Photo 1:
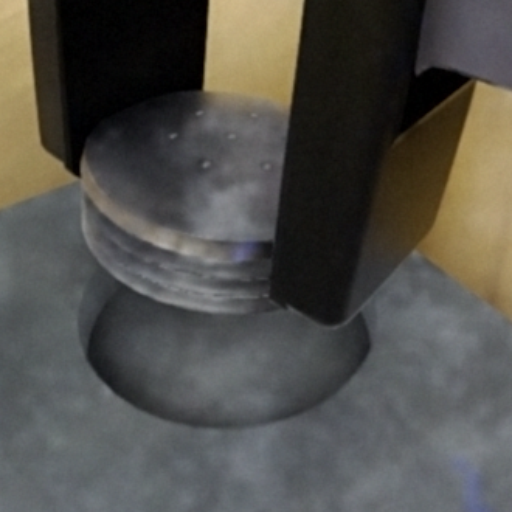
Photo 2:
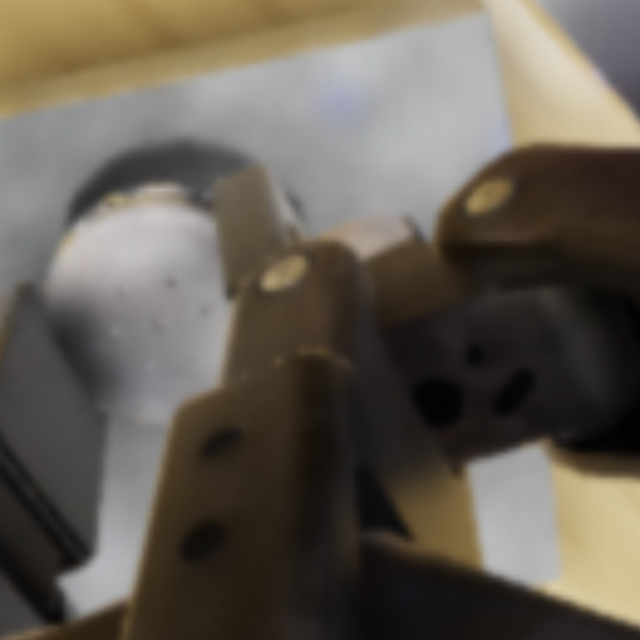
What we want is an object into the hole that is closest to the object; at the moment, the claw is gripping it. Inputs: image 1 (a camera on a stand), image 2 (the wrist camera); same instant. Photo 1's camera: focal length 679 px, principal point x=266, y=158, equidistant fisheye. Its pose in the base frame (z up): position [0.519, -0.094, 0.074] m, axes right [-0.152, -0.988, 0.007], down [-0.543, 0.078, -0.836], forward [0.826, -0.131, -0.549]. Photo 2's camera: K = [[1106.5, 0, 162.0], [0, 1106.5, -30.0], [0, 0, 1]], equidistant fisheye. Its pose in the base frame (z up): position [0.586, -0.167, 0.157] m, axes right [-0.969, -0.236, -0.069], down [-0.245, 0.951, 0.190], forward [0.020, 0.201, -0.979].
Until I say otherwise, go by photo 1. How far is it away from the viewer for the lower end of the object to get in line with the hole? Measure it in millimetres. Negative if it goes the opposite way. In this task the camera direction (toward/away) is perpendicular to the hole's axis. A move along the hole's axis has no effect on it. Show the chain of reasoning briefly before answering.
Photo 1: leading end at x=219, y=218, hole at x=226, y=304
Photo 2: leading end at x=165, y=294, hole at x=184, y=258
Let g be the gap along the axis, d the offset away from photo 1's camera, and s the offset to the right in photo 1
s ≈ -0.4 mm
In photo 1 it looks 9.6 mm out along the axis: 0.7 g + 0.71 d = 9.6
In photo 2 it looks -1.9 mm across the axis (right is positive): -0.98 d + 0.21 s = -1.9
Solving: g = 11.8 mm, d = 1.9 mm
So: -1.9
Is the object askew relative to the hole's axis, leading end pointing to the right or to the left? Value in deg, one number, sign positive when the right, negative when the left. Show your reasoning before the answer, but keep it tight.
Leading end at x=219, y=218
10 mm back along its center line: x=230, y=141
If it were straight, that would be at x=216, y=142
The difference has a component of 13.6 px to the right
At about 9.67 px/mm, that's 13.6 / 9.67 = 1.4 mm
Its rear end leans asin(1.4 / 10) = 8° that way, so its leading end points to the left
So: -8
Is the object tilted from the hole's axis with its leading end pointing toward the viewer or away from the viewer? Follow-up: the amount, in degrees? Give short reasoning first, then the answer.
Leading end at x=219, y=218
10 mm back along its center line: x=230, y=141
If it were straight, that would be at x=216, y=142
The difference has a component of 1.4 px away from the viewer
At about 5.11 px/mm, that's 1.4 / 5.11 = 0.3 mm
Its rear end leans asin(0.3 / 10) = 2° that way, so its leading end points toward the viewer
So: toward, 2°
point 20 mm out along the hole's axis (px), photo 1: x=221, y=166
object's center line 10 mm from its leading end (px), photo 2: x=161, y=321
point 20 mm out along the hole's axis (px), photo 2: x=176, y=327
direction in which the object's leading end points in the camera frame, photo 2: [0.05, -0.05, 1.00]
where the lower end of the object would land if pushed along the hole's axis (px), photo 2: x=170, y=256
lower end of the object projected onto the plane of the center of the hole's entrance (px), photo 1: x=223, y=293
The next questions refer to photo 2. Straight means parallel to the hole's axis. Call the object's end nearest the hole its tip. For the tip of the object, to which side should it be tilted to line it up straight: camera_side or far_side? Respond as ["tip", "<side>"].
["tip", "camera_side"]
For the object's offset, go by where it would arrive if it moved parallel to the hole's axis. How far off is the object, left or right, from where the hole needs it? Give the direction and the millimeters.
1.9 mm left
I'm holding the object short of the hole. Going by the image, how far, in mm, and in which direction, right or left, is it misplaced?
1.9 mm, left
